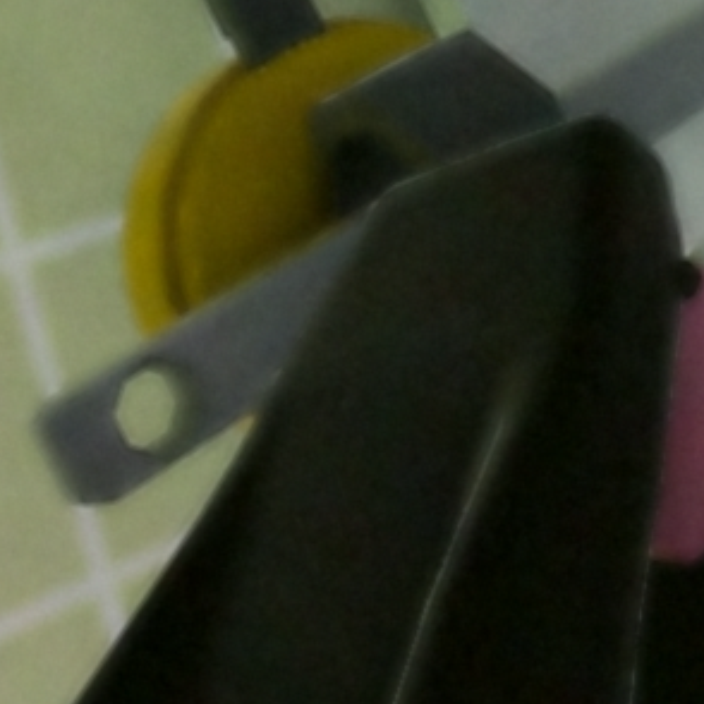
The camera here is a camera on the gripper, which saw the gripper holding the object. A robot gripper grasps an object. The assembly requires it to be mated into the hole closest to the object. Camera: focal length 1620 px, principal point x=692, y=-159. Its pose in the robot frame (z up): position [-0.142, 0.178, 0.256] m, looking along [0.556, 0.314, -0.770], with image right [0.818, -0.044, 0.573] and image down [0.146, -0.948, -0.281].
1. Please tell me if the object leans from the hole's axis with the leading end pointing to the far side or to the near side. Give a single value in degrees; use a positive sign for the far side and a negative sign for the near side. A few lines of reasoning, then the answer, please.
If it were straight, the object would be seen about 21° from end-on
It's seen about 28° from end-on
Its rear end leans 28 - 21 = 7° to the far side, so its leading end points to the near side
Answer: -7
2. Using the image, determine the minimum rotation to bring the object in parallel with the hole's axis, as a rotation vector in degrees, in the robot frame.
[-1, -7, 0]
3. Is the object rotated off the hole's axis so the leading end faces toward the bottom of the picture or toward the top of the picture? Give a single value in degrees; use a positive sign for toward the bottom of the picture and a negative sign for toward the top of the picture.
-1
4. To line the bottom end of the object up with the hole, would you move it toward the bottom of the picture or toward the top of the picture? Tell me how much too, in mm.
Down, 0.4 mm
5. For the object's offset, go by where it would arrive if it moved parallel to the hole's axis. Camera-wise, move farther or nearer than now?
Nearer
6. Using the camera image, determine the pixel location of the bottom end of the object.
x=261, y=398
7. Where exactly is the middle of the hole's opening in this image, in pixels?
x=160, y=408
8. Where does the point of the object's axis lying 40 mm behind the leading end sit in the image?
x=594, y=401
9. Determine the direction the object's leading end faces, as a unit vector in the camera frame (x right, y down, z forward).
[-0.67, 0.24, 0.70]
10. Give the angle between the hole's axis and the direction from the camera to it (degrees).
18°
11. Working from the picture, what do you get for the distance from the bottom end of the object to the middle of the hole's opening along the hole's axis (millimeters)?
12.6 mm
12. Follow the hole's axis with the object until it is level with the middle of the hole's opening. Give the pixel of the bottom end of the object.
x=204, y=400
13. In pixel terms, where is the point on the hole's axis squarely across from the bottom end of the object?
x=214, y=405
